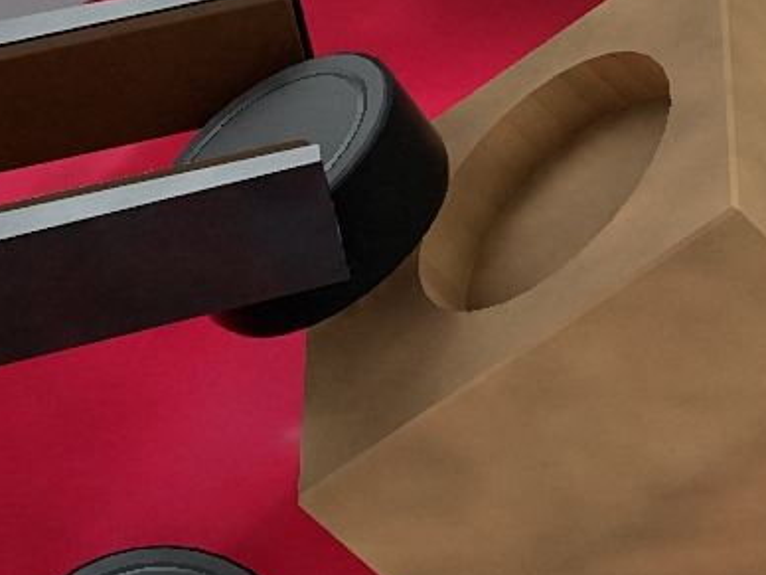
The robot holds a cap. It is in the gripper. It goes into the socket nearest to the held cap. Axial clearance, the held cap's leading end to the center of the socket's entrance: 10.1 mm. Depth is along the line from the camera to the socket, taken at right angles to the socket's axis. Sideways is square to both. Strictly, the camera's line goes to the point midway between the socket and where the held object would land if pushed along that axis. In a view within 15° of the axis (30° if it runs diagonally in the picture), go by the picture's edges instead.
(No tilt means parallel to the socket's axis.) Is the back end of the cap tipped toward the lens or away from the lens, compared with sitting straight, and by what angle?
Toward the lens, 1.9°

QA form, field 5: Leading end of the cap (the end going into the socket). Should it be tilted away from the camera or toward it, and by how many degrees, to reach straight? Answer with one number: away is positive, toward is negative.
-1.9°

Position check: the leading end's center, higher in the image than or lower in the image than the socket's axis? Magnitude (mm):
21.7 mm lower

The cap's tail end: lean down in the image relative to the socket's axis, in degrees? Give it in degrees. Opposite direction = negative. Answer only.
-7.9

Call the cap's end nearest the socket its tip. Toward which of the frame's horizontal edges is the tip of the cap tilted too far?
Toward the bottom edge

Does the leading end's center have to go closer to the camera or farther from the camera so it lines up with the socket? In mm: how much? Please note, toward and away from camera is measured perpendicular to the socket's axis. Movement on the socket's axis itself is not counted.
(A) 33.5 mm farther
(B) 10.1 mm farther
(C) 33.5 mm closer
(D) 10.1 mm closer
D

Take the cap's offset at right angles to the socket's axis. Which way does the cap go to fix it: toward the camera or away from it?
Toward the camera, 10.1 mm.
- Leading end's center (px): [332, 236]
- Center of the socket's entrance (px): [543, 179]
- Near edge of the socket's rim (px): [602, 231]
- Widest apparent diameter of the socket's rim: 328 px
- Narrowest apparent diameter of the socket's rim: 150 px
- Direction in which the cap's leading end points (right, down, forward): [0.52, 0.70, 0.49]
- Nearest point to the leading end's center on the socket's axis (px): [487, 126]
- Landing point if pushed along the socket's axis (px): [389, 288]
